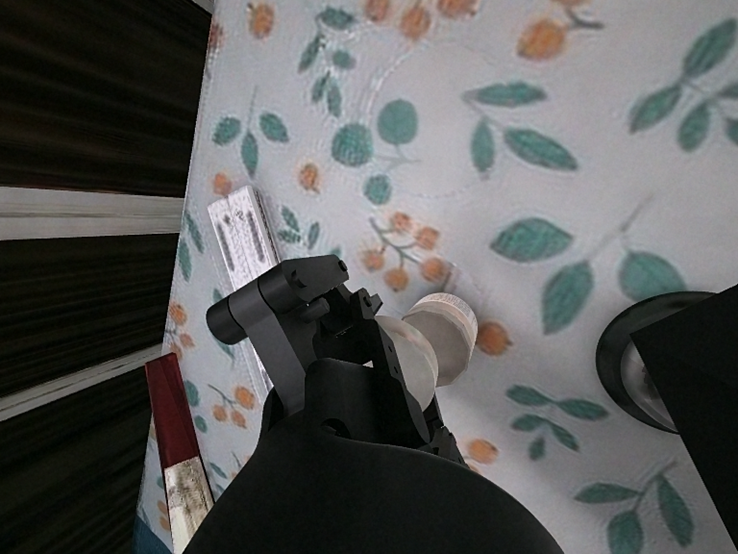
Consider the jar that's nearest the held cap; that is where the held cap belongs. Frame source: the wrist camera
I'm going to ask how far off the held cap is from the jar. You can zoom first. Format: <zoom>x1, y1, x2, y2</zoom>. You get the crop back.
<zoom>240, 210, 490, 460</zoom>
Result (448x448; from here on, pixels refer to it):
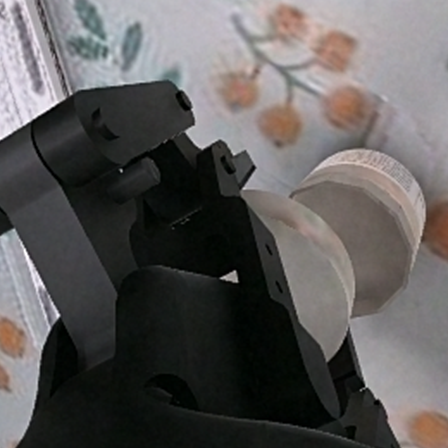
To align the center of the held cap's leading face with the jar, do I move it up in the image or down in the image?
down
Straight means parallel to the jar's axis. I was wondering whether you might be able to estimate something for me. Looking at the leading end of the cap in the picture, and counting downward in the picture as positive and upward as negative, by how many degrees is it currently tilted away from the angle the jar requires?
-8°
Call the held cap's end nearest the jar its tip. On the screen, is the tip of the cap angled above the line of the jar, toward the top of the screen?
Yes
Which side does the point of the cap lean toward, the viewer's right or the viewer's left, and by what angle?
The viewer's left, 6°
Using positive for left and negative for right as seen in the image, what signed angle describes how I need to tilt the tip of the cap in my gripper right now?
-6°
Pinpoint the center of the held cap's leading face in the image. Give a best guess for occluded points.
(259, 274)
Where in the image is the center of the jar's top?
(336, 250)
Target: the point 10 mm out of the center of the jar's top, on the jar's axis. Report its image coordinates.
(329, 263)
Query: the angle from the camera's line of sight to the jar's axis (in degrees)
27 degrees
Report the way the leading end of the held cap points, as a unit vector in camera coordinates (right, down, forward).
[0.30, -0.32, 0.90]
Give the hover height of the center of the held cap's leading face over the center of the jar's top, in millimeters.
31.5 mm
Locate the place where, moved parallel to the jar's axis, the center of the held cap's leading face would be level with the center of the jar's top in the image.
(292, 235)
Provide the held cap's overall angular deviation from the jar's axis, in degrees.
10 degrees
